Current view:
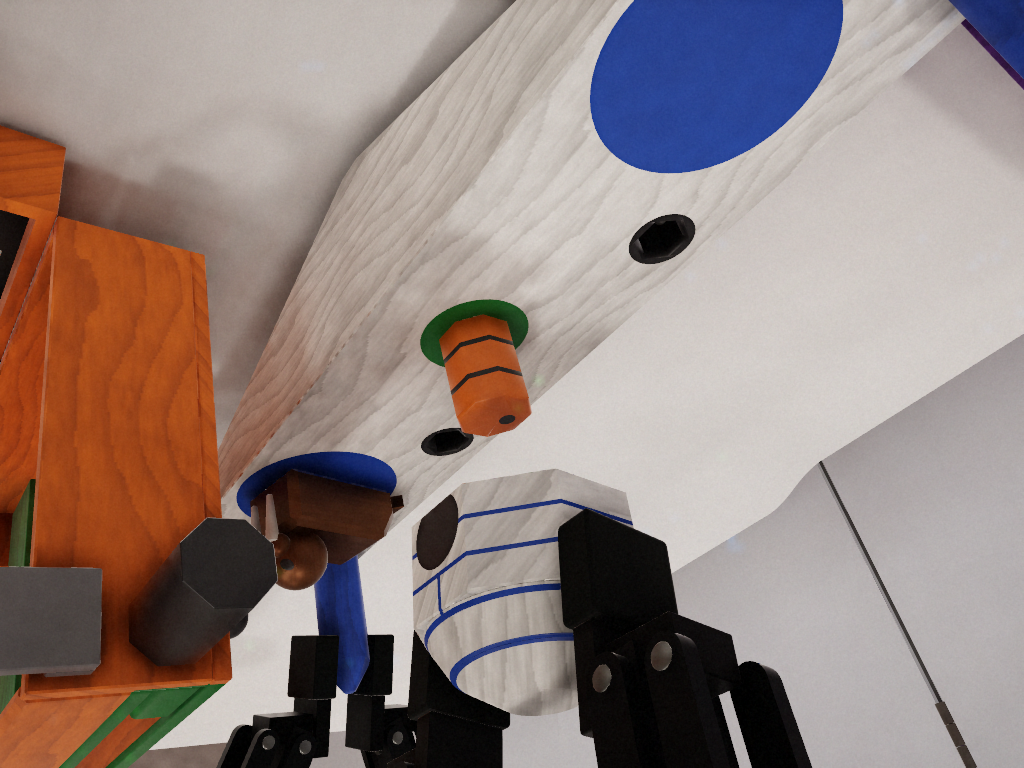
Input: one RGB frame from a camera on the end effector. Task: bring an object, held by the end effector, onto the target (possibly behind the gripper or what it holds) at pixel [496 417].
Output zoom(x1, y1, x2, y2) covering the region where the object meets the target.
zoom(250, 308, 710, 768)
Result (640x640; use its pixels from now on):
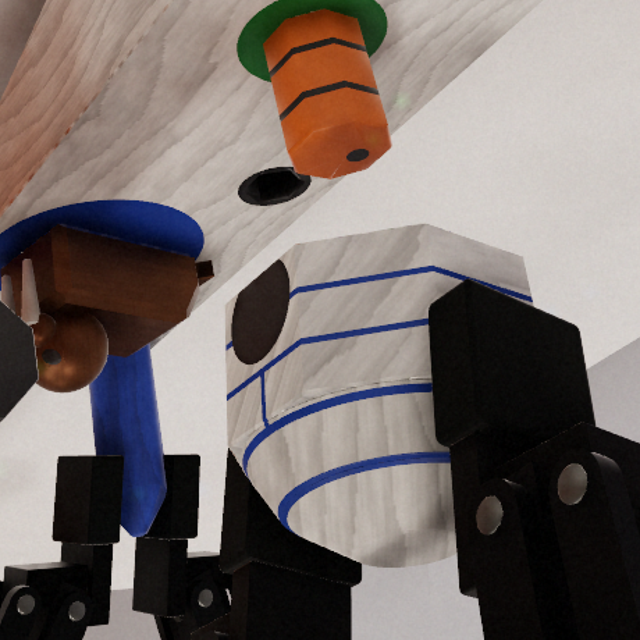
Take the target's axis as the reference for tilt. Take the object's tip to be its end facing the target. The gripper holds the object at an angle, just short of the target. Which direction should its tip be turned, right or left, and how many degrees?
Left, 7 degrees
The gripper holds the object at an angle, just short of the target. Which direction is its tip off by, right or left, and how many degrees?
Right, 7 degrees
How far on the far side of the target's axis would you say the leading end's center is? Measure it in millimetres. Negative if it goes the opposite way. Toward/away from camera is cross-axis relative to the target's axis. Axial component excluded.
-2
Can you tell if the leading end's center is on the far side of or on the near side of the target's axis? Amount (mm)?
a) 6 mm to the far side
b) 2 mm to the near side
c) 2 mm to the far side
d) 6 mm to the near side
b
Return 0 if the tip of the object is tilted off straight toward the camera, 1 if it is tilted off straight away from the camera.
1
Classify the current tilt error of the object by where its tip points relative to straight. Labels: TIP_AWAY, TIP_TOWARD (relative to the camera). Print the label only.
TIP_AWAY
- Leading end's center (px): (380, 308)
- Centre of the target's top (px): (342, 151)
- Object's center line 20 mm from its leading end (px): (398, 456)
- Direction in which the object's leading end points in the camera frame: [-0.10, -0.77, 0.63]
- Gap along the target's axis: 26 mm
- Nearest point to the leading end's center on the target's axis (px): (383, 314)
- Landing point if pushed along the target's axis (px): (339, 144)
